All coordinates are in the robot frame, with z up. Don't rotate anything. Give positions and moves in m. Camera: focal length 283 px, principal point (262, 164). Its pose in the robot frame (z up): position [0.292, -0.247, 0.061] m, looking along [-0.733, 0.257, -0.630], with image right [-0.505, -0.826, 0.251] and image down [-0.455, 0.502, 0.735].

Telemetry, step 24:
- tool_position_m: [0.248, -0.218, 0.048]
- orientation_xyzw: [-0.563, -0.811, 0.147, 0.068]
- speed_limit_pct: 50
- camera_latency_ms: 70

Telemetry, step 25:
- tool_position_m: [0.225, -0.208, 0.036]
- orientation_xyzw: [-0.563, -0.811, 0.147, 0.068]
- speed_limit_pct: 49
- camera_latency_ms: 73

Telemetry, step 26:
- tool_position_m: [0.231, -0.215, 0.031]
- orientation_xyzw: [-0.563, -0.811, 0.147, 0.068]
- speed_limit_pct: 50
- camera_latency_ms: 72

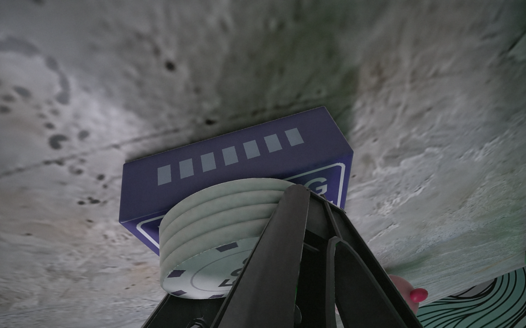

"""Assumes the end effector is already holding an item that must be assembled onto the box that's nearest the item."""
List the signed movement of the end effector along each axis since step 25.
[0.006, -0.007, -0.005]
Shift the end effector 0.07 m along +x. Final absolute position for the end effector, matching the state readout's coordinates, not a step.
[0.301, -0.215, 0.031]
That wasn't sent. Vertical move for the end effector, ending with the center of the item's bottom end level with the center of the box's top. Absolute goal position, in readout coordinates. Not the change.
[0.231, -0.215, 0.028]
